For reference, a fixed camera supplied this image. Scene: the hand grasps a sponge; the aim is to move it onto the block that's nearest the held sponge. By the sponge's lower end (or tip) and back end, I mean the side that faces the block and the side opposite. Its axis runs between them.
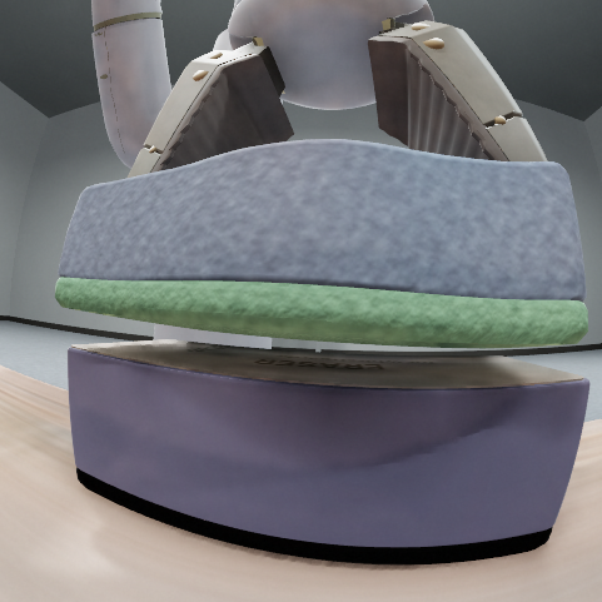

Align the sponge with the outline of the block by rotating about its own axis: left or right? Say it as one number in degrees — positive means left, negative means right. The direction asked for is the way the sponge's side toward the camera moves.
-6

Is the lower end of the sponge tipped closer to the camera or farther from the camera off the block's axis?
Closer

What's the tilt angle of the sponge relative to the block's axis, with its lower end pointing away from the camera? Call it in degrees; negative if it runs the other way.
-5

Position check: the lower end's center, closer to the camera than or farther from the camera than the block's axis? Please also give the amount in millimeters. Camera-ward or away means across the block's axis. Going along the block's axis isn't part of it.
Hard to tell from this view: somewhere between 10 mm closer and 0 mm. I'd look again from closer, or from another side.

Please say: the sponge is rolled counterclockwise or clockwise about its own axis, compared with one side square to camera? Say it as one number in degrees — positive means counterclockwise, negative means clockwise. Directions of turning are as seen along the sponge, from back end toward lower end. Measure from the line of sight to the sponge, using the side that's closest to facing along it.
-14

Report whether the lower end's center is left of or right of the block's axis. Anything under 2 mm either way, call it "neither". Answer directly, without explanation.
neither

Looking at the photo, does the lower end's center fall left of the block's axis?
Yes

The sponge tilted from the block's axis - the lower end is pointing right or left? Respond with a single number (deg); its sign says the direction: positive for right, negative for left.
-2

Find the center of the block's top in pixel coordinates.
(317, 362)

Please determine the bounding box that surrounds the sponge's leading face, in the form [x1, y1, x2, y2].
[63, 307, 582, 348]

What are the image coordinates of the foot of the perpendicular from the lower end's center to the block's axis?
(318, 338)

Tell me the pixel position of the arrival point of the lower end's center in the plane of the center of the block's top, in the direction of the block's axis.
(311, 363)

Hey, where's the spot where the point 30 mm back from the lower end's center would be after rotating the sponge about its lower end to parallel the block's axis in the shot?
(316, 224)
